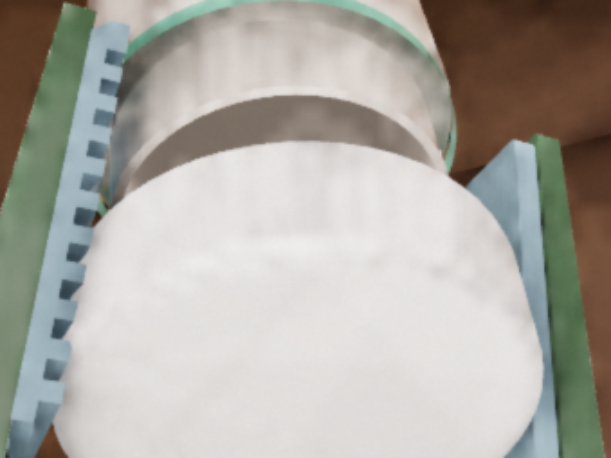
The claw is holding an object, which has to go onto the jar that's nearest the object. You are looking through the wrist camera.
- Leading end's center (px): [296, 305]
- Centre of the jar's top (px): [284, 223]
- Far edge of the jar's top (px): [301, 331]
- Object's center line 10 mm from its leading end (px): [300, 376]
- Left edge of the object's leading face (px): [73, 330]
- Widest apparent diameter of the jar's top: 347 px
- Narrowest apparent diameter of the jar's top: 245 px
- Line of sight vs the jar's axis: 45°
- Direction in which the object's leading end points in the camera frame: [-0.11, -0.68, 0.73]
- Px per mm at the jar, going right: 8.0
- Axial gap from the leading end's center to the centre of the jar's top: 15.3 mm
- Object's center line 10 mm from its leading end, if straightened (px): [307, 376]
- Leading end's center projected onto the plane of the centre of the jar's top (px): [282, 212]
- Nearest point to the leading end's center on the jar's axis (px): [299, 315]
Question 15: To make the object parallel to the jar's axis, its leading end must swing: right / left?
Left
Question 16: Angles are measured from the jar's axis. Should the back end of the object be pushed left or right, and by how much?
Right, 4°
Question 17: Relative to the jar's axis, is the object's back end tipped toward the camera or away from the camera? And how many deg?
1° toward
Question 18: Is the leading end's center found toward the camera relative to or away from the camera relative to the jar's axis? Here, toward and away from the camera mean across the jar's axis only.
Toward
